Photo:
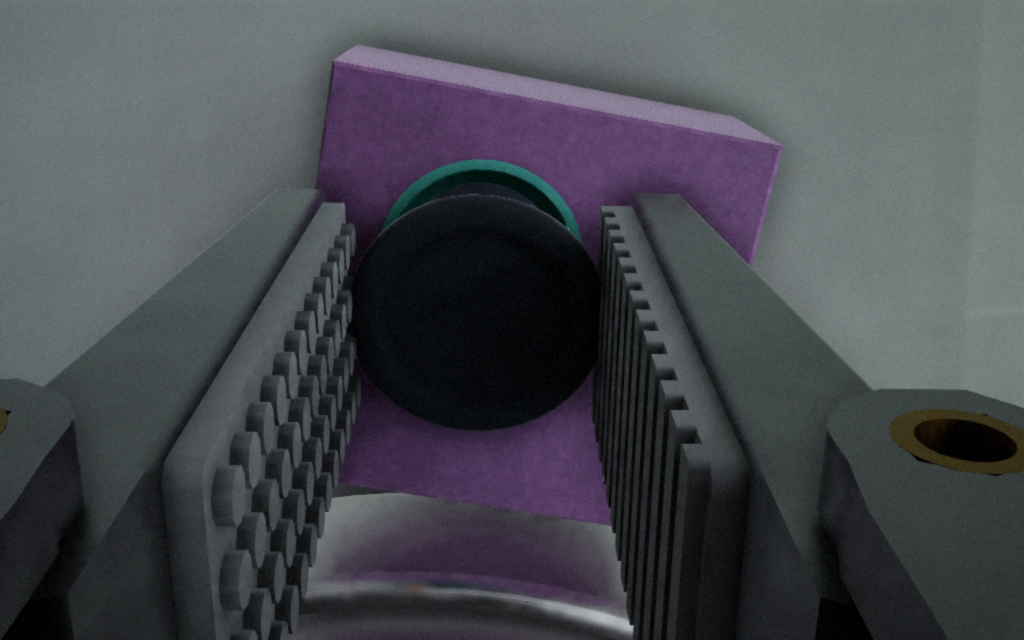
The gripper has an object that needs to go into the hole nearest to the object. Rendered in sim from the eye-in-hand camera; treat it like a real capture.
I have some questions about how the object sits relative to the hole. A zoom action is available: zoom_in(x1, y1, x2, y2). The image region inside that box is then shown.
zoom_in(240, 0, 670, 430)
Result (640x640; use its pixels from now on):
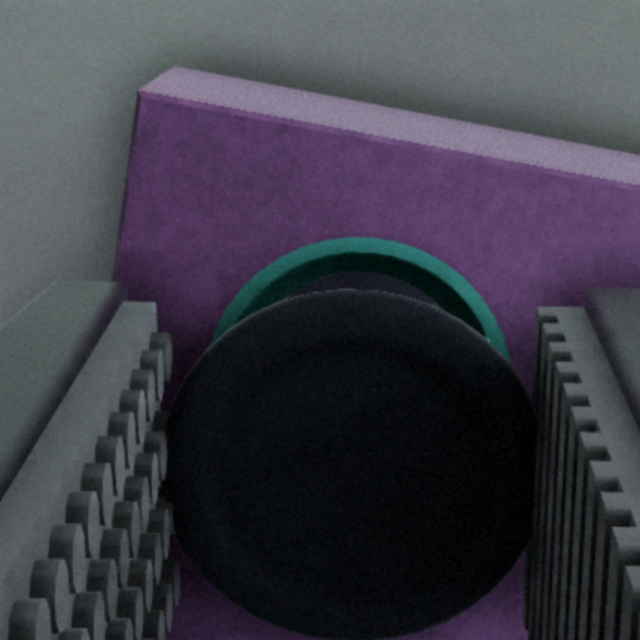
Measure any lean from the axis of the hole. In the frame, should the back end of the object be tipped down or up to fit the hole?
up
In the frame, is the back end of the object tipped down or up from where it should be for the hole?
down
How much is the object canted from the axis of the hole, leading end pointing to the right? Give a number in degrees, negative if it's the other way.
1
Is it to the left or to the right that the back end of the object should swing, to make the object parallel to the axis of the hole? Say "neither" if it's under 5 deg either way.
neither
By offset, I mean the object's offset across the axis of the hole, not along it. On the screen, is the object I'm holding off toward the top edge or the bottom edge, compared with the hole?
top
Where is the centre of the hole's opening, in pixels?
x=358, y=390
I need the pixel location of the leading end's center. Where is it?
x=358, y=375
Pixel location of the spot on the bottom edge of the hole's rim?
x=359, y=521
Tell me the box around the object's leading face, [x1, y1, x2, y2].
[247, 269, 470, 475]
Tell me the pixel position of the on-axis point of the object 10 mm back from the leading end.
x=355, y=434
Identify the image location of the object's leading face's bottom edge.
x=360, y=475
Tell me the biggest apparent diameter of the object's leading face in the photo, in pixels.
224 px
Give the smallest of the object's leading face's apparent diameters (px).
204 px
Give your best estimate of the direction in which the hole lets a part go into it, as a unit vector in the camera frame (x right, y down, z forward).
[-0.03, -0.31, 0.95]
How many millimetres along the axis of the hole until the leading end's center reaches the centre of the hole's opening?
Unclear from nearly end-on: about 0 to 10 mm. A look from the side would help.
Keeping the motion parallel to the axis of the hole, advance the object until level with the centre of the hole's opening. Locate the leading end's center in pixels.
x=358, y=368
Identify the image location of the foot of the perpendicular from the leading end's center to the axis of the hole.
x=358, y=397
